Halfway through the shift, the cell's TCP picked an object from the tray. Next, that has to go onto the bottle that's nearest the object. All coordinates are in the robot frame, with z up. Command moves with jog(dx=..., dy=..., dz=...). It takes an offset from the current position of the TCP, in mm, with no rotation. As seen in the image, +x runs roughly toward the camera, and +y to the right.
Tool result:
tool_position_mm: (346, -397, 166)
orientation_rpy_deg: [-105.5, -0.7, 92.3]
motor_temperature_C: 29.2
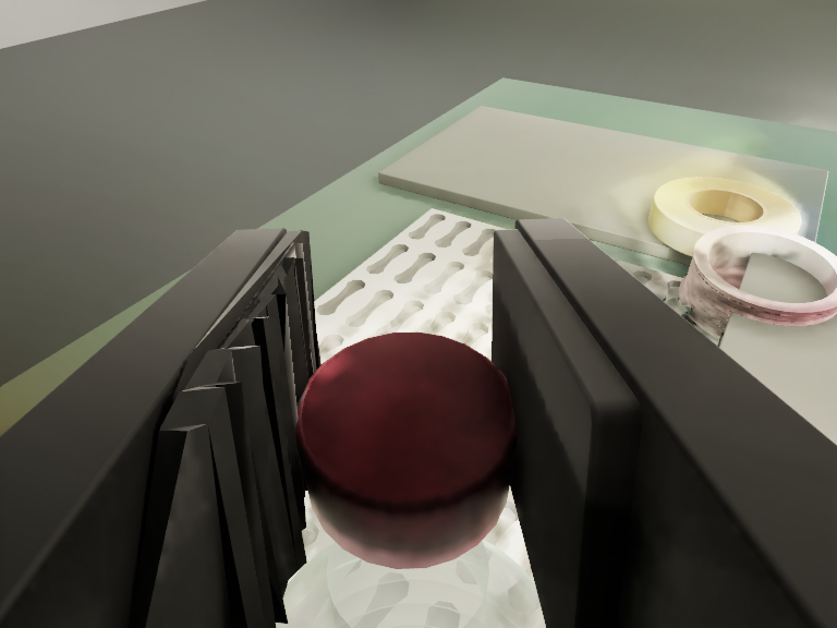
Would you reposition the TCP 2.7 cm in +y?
jog(dx=0, dy=27, dz=0)
